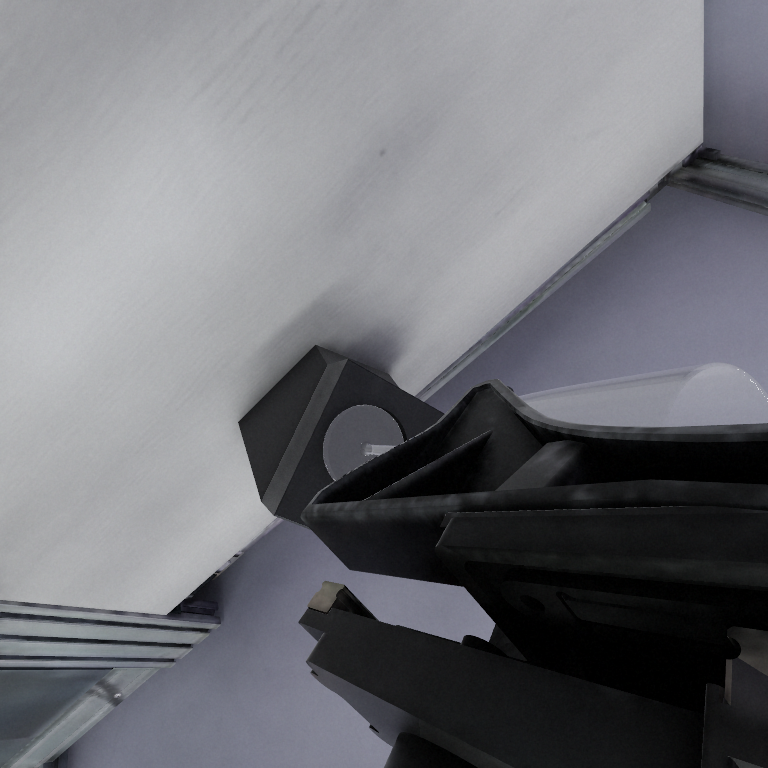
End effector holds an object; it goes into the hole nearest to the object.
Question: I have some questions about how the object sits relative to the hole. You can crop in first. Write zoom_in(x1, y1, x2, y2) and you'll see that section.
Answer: zoom_in(270, 370, 450, 550)
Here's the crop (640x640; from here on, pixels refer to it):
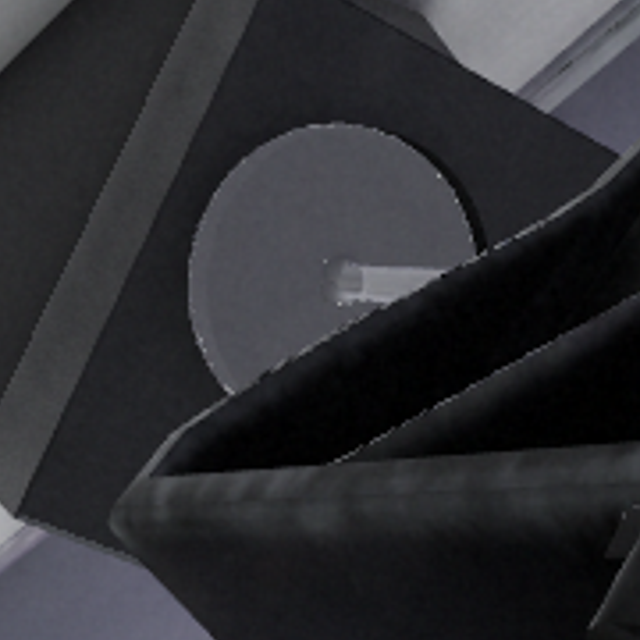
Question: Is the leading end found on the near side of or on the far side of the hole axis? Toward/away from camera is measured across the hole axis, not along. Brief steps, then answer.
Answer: Leading end at (336, 279), hole at (354, 280)
Gap along the axis ≈ 3.8 mm
Pushed straight in, it lands at (328, 277)
Its miss has a component of 25.8 px to the near side
Scale that way ≈ 4.94 px/mm
Offset = 25.8 / 4.94 = 5.2 mm
=> Near side
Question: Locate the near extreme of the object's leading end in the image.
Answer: (190, 248)
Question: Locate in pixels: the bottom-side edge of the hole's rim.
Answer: (321, 435)
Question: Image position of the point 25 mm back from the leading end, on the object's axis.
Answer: (395, 285)
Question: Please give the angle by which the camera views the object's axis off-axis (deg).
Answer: 23°
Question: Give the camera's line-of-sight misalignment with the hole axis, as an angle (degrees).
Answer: 24°
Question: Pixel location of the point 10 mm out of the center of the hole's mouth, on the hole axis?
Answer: (376, 285)
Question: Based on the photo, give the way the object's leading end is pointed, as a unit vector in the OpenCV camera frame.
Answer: [-0.43, 0.10, 0.90]
